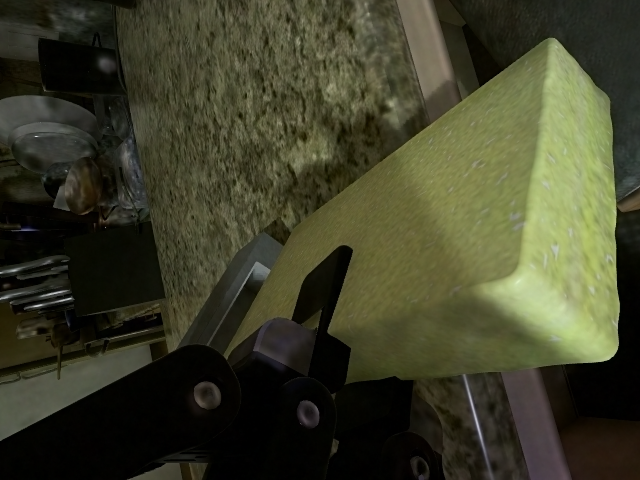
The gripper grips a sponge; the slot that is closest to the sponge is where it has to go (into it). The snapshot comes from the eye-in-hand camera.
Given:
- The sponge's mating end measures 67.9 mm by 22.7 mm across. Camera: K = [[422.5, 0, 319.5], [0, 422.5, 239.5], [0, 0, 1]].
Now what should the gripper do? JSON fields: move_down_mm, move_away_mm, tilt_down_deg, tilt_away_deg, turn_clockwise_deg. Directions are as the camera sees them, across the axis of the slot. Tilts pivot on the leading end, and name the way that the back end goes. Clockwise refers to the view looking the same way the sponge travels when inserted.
{"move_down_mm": -0.2, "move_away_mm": 32.0, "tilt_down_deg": 1, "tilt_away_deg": 0, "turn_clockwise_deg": 0}
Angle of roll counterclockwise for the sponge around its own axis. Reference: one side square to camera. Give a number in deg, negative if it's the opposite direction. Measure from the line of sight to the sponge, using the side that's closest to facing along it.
35
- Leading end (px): (280, 306)
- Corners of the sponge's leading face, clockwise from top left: (293, 227), (332, 257), (266, 401), (213, 369)
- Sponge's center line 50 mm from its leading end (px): (357, 270)
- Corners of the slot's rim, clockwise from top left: (255, 264), (286, 286), (236, 384), (199, 361)
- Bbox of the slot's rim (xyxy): [199, 264, 286, 384]
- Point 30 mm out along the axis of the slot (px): (267, 311)
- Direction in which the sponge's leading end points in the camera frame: [-0.53, 0.34, 0.78]
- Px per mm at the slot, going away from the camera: 1.5
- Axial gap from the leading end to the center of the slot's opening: 102.1 mm
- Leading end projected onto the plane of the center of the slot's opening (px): (199, 342)
